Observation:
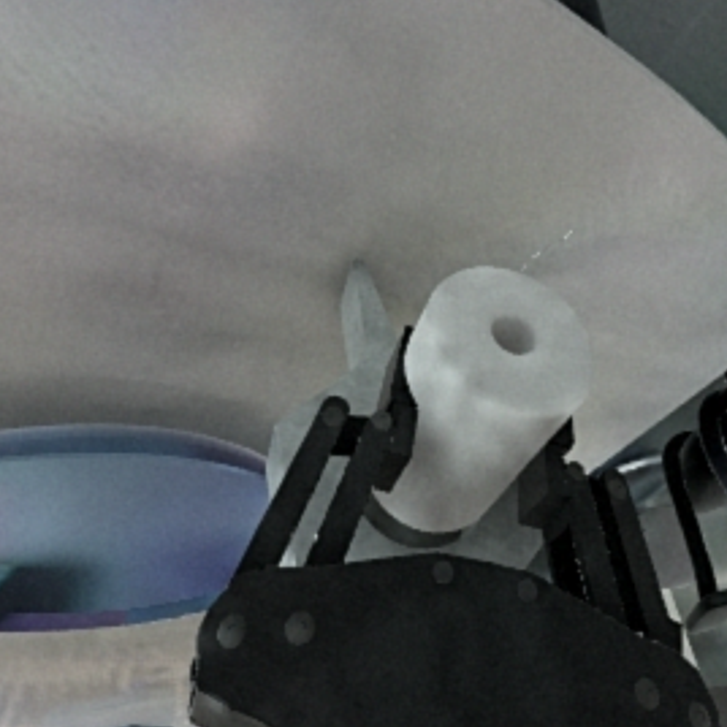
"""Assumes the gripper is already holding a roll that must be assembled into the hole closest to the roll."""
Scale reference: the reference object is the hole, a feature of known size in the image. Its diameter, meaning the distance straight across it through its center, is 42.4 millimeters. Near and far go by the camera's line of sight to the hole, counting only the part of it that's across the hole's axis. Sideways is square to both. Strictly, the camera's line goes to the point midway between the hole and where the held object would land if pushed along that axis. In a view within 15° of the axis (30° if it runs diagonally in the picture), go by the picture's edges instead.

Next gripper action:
It's lined up and straight, so slide it straight in.
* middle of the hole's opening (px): [421, 472]
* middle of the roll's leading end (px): [431, 460]
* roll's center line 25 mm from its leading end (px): [460, 416]
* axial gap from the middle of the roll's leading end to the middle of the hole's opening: 8.9 mm
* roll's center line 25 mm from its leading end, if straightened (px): [457, 416]
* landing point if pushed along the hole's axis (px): [422, 473]
